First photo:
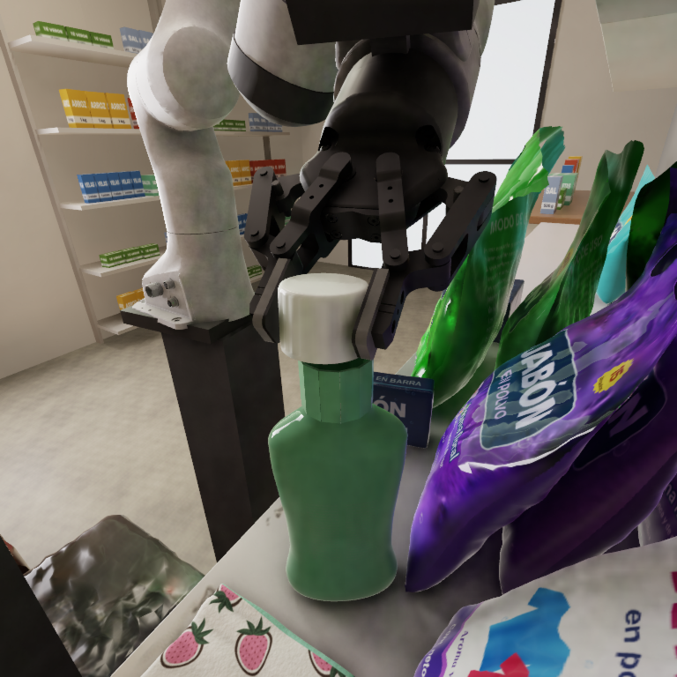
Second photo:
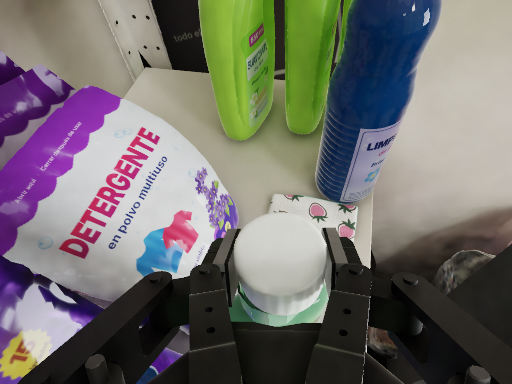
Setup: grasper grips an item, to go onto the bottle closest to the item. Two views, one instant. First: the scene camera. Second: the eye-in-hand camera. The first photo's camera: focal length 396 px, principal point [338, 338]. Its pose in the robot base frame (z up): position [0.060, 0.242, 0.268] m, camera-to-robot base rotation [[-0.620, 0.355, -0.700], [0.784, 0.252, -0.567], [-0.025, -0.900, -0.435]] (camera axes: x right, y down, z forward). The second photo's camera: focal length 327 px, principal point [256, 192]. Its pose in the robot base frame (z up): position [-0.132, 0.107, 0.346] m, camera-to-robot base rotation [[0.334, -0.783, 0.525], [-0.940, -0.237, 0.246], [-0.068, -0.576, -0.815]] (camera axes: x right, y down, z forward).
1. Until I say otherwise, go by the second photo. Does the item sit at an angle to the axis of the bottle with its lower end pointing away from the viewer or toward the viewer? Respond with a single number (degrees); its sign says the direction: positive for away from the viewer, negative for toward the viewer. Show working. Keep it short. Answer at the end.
Lower end at [281, 275]
30 mm back along its center line: [280, 253]
If it were straight, that would be at [281, 250]
The difference has a component of 2.9 px toward the viewer
At about 2.05 px/mm, that's 2.9 / 2.05 = 1.4 mm
Its top leans asin(1.4 / 30) = 3° that way, so its lower end points away from the viewer
Answer: 3
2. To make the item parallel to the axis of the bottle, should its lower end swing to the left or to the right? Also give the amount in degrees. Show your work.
Lower end at [281, 275]
30 mm back along its center line: [280, 253]
If it were straight, that would be at [281, 250]
The difference has a component of 1.4 px to the left
At about 2.22 px/mm, that's 1.4 / 2.22 = 0.6 mm
Its top leans asin(0.6 / 30) = 1° that way, so its lower end points to the right
Answer: 1° left
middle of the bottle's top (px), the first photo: [336, 353]
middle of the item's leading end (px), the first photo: [324, 345]
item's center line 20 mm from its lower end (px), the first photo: [324, 307]
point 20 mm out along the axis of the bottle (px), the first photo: [334, 315]
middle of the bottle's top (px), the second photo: [270, 277]
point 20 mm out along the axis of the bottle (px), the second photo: [268, 262]
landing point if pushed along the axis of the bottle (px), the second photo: [281, 277]
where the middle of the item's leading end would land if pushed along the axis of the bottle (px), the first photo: [324, 351]
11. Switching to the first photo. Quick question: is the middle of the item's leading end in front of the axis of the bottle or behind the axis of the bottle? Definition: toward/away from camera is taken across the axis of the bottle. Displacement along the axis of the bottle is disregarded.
behind
